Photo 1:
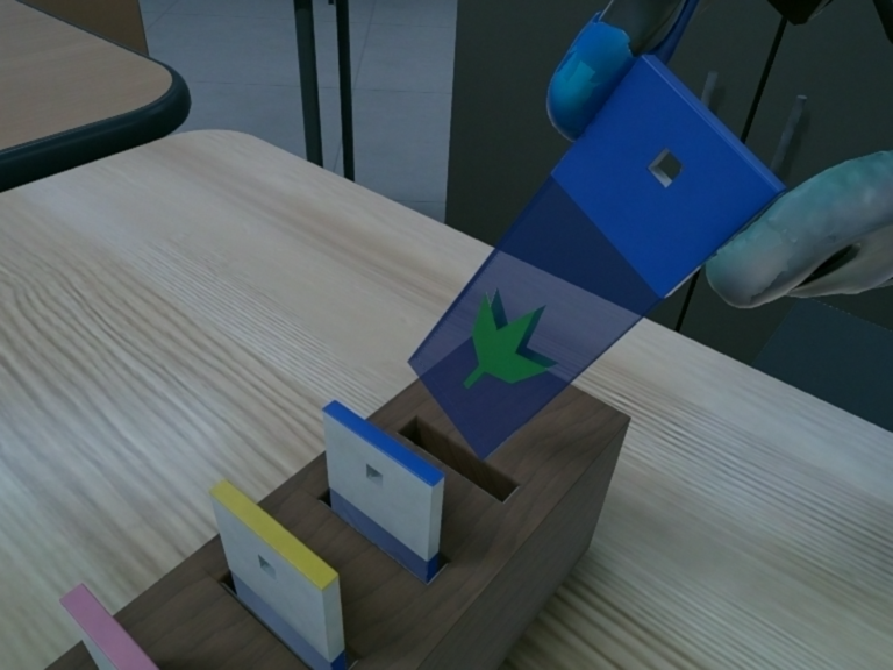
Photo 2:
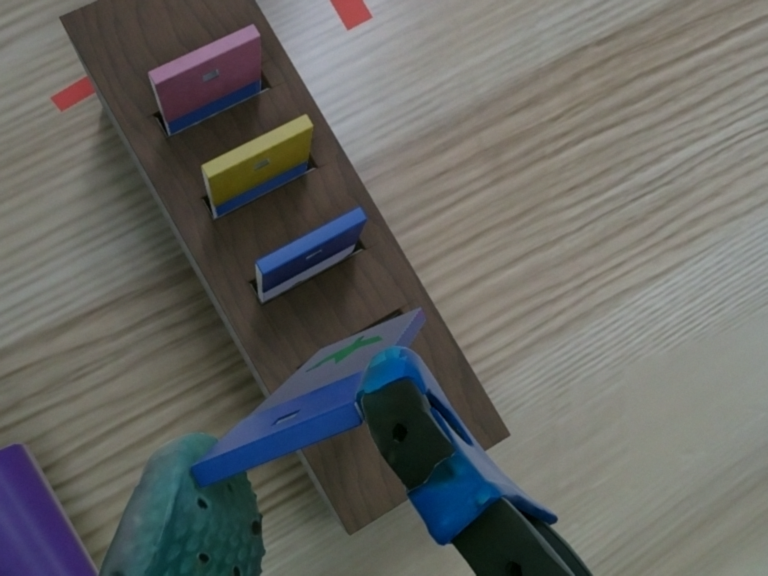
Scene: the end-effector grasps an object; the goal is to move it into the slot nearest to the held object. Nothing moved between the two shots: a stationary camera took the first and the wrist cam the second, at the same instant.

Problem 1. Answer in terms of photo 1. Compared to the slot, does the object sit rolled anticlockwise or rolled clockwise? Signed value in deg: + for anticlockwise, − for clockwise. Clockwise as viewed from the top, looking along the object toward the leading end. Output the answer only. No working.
-6

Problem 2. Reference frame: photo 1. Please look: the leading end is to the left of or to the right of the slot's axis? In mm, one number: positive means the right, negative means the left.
-3

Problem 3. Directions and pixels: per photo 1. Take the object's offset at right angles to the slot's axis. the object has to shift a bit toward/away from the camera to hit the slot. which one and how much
toward, 1 mm

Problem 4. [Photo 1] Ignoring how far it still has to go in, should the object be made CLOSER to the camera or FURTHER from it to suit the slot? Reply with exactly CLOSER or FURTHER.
CLOSER

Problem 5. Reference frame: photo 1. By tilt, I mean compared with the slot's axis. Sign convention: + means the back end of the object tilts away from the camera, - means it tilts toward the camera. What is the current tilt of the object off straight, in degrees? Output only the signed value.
-8

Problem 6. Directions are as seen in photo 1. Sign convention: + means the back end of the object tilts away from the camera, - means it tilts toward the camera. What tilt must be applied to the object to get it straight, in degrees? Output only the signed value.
+8

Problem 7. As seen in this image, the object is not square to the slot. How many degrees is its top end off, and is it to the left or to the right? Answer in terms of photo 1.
25 degrees, to the right

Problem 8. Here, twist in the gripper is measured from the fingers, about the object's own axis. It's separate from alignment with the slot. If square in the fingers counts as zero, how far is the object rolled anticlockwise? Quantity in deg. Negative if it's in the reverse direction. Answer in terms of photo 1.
0
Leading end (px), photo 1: (447, 408)
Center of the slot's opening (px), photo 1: (457, 457)
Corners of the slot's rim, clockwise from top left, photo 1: (398, 432), (417, 416), (521, 483), (503, 502)
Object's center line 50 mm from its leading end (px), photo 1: (594, 249)
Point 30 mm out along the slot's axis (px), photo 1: (468, 353)
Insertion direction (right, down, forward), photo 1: [-0.05, 0.77, 0.64]
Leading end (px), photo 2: (372, 334)
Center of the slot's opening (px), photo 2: (355, 350)
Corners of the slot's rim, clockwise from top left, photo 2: (296, 368), (399, 310), (412, 332), (310, 391)
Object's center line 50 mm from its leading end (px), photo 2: (319, 394)
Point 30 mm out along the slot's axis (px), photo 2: (370, 334)
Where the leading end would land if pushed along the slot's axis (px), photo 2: (366, 341)
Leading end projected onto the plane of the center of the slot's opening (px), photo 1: (444, 450)
